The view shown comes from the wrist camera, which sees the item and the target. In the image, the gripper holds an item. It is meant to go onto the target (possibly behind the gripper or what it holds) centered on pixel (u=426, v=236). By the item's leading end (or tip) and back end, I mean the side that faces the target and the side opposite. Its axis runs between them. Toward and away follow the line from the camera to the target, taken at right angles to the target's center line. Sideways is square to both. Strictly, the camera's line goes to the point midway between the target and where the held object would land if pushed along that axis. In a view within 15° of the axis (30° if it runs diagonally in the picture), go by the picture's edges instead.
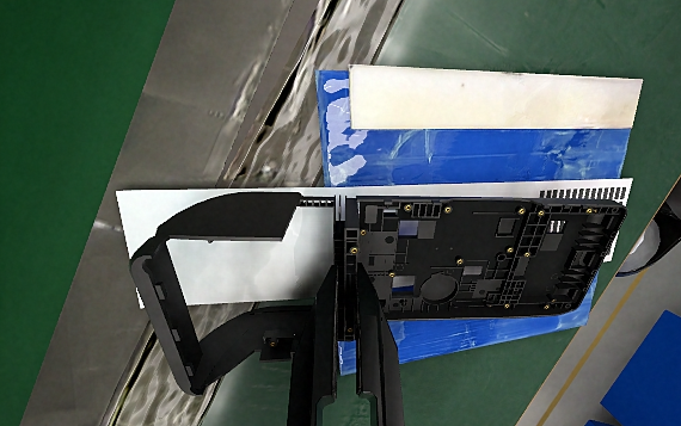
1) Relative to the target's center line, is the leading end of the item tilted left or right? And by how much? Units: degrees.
right, 13°

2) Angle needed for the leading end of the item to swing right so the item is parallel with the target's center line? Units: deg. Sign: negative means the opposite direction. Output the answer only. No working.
-13

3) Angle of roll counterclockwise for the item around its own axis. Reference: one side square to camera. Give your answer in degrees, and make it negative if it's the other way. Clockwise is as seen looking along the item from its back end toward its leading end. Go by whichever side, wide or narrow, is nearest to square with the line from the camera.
-26

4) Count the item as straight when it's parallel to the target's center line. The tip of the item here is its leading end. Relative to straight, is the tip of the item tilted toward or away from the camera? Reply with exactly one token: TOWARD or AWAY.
TOWARD

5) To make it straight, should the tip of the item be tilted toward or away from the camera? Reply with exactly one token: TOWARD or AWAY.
AWAY

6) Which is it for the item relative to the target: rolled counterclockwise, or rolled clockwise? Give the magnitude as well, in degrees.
0°
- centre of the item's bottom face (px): [429, 255]
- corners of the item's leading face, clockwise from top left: [232, 191], [614, 196], [565, 299], [254, 310]
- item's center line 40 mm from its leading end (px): [452, 312]
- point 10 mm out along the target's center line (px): [432, 243]
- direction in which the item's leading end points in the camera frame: [-0.11, -0.45, 0.89]
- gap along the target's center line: 1.93 cm
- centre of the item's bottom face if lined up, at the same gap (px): [439, 249]
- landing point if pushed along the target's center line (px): [416, 241]
